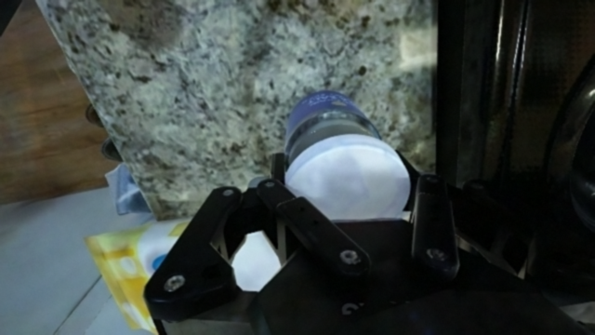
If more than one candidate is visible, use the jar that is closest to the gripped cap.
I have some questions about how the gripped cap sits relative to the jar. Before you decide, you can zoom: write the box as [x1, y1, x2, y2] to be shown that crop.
[240, 100, 420, 280]
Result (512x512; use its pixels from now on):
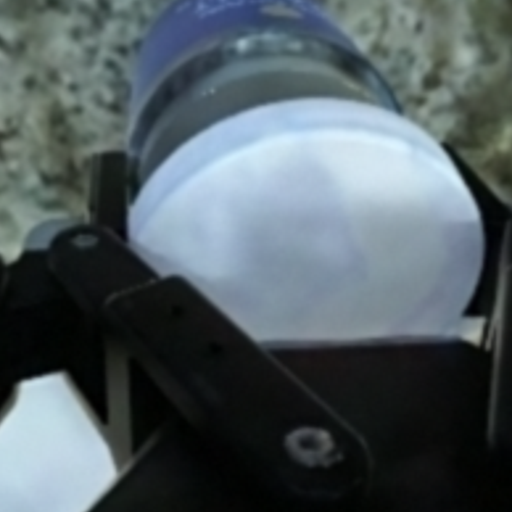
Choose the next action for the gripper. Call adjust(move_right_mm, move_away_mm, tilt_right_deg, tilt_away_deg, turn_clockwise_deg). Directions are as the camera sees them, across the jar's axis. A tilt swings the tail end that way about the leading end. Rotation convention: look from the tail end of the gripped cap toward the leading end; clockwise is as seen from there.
adjust(-0.1, -2.9, 1, -9, 0)
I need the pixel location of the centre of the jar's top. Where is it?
(275, 203)
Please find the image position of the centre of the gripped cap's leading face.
(291, 250)
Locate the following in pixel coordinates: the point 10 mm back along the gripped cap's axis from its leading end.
(302, 284)
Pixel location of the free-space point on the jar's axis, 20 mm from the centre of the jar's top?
(291, 251)
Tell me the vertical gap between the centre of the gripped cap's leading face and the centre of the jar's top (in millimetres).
14.8
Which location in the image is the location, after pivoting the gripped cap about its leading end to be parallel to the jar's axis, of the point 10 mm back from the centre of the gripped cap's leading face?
(301, 278)
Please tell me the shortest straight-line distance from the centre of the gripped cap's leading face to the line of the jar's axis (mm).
2.9
